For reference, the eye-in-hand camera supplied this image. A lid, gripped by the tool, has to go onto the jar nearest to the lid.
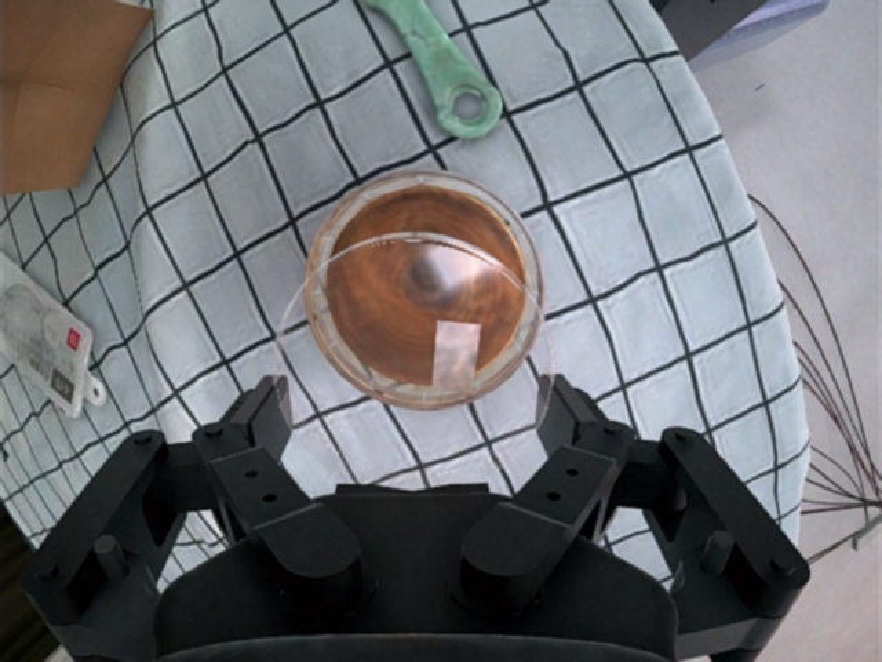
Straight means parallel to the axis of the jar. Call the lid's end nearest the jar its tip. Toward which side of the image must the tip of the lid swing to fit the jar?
Right

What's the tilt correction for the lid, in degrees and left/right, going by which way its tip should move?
8° right

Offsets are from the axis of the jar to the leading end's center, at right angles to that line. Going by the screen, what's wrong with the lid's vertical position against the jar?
It's low

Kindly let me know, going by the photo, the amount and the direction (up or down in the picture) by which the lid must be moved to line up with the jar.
Up, 22 mm

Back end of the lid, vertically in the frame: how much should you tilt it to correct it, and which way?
7°, up

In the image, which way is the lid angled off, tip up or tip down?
Tip up
